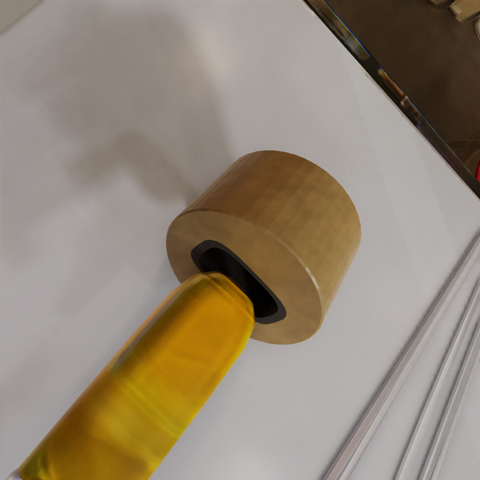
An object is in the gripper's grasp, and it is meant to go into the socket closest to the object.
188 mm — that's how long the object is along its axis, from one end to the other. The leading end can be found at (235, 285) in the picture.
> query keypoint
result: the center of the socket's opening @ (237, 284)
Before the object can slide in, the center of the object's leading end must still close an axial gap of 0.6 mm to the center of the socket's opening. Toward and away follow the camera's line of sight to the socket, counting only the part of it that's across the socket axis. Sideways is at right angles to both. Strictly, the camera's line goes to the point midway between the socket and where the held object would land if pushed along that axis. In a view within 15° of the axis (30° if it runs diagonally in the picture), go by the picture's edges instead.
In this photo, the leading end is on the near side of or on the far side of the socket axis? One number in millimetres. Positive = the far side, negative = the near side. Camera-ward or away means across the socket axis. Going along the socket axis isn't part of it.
0.5
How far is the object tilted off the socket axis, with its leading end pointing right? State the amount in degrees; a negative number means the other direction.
1.6
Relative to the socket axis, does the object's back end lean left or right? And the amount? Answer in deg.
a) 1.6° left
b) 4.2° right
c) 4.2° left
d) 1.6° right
a
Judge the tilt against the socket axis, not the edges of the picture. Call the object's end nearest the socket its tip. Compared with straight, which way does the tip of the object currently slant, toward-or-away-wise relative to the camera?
Toward the camera
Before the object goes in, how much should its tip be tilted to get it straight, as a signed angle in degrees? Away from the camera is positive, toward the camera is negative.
+11.3°
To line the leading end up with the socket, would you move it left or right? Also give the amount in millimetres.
right, 0.2 mm
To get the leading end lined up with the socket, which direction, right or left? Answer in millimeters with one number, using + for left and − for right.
-0.2
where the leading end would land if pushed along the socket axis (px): (236, 284)
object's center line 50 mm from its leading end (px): (129, 421)
